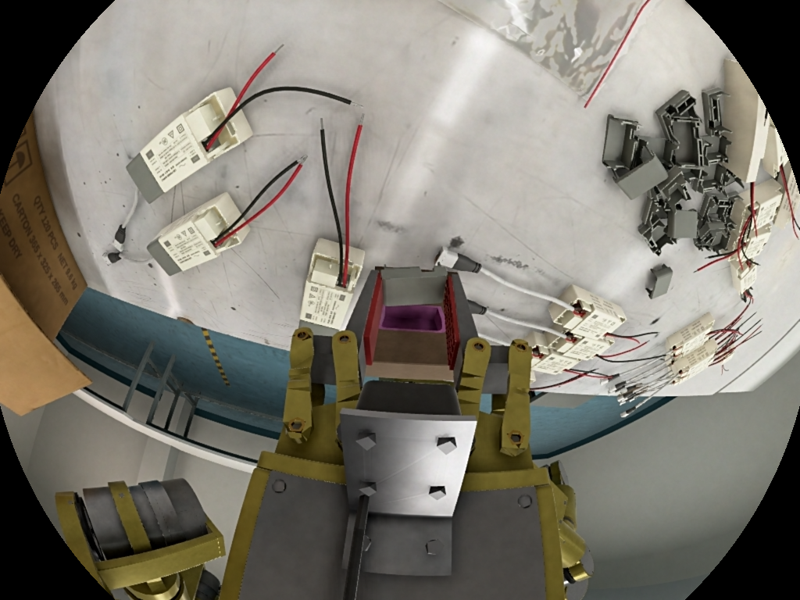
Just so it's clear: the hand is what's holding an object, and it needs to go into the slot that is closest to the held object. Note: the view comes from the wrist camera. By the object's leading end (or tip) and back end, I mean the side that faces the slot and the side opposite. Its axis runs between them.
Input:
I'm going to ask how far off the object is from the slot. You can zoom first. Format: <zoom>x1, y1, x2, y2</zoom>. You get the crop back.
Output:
<zoom>350, 240, 470, 360</zoom>
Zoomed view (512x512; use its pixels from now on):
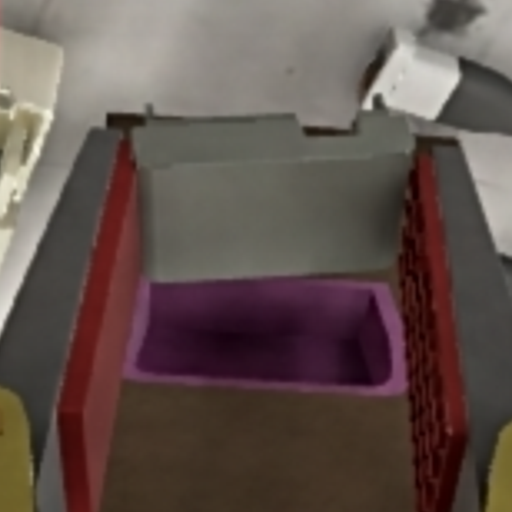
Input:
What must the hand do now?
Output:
Swing the object's back end 4° to the right, pivoting on its leading end. Turn it 6° clockwise, as seen from its back end. Shift the object 2.1 mm to the right. Then guide it straight in.
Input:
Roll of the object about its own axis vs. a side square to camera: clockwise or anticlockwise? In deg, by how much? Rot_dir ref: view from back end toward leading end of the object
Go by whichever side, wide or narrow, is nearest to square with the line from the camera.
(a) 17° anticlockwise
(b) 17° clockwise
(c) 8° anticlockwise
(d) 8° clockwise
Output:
c
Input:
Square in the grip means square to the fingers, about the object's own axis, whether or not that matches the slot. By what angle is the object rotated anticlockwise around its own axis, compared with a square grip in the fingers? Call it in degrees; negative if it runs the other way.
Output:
+8
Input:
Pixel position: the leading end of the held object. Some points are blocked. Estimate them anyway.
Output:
(265, 236)
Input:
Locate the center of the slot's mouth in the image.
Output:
(262, 329)
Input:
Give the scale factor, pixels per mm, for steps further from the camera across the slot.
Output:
4.5
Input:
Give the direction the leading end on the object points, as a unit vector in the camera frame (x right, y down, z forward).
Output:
[0.00, 0.66, 0.75]
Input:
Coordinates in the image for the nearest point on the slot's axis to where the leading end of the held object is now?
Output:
(277, 238)
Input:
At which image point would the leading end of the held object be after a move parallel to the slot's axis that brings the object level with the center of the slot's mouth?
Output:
(250, 327)
